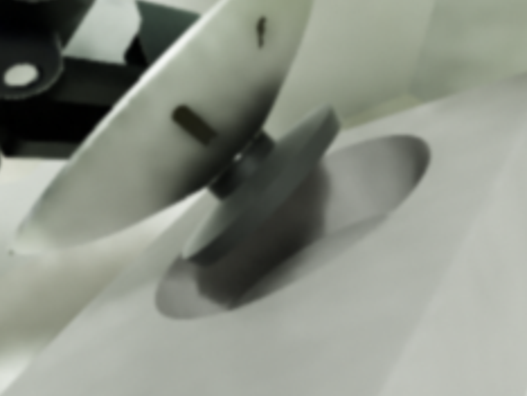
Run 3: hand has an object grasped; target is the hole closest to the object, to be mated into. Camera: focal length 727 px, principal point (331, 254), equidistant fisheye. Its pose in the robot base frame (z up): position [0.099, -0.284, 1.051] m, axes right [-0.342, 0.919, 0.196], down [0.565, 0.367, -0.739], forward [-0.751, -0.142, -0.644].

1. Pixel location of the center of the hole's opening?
(287, 218)
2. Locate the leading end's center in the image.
(268, 191)
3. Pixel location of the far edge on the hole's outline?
(266, 184)
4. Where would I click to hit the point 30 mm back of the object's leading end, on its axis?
(157, 85)
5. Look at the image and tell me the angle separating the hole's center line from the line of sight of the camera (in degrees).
73 degrees
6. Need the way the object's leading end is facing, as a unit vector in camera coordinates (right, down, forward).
[0.70, 0.66, 0.27]
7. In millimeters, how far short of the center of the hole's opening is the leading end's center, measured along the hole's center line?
6.9 mm
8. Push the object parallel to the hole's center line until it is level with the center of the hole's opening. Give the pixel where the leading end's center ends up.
(286, 220)
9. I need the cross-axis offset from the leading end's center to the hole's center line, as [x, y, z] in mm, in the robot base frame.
[-1.0, -0.2, -0.2]
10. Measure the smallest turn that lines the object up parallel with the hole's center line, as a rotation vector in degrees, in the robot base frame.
[-15, -3, -3]
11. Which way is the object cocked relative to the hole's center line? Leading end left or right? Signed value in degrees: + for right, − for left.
+15
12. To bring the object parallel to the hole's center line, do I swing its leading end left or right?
Left
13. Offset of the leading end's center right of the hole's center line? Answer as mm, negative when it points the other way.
-0.4
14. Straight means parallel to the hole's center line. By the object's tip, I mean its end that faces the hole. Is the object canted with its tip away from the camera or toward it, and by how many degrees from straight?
Tip toward the camera, 6°
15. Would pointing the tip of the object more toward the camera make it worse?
Yes
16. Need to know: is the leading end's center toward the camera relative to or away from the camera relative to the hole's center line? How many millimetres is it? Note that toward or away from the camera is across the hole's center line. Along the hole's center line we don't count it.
Toward, 0.9 mm
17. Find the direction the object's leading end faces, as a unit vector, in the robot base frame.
[-0.07, 0.85, -0.53]
